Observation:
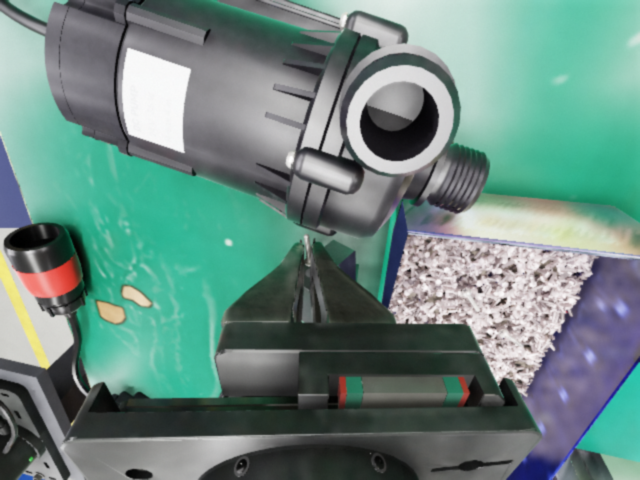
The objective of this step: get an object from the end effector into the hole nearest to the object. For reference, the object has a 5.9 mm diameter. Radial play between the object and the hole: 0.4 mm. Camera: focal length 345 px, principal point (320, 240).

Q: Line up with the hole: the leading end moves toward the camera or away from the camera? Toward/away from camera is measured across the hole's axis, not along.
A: Toward
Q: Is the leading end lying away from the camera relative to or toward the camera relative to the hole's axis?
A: Away
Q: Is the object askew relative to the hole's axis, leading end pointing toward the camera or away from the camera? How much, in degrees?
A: 0°
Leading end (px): (310, 263)
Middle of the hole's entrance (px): (311, 272)
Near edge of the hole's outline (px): (312, 277)
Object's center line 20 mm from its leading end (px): (306, 234)
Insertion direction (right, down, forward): [0.07, 0.75, 0.65]
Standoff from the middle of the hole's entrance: 2.4 mm
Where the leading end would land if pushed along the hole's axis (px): (310, 267)
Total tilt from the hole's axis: 1°
